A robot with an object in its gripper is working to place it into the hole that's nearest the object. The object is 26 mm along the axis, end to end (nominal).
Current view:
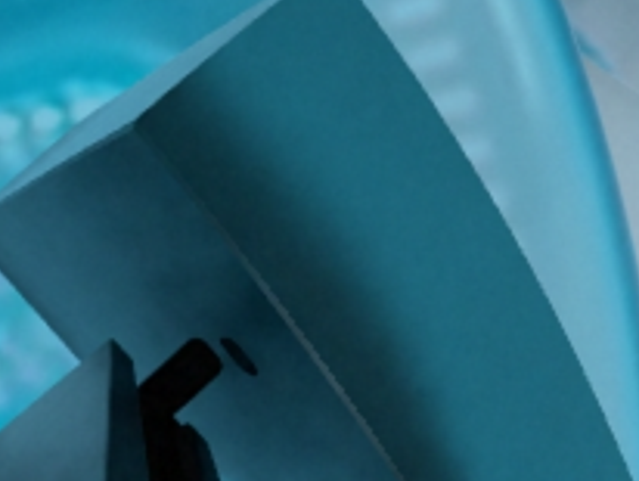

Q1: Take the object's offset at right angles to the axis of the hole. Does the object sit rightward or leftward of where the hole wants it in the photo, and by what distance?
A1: Leftward, 2.8 mm
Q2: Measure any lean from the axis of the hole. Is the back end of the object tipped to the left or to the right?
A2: left
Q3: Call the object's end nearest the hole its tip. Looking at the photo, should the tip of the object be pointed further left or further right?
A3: It should be pointed further left.
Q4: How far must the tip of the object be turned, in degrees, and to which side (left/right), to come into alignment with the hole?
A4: 4 degrees, left
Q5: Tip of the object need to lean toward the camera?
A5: No
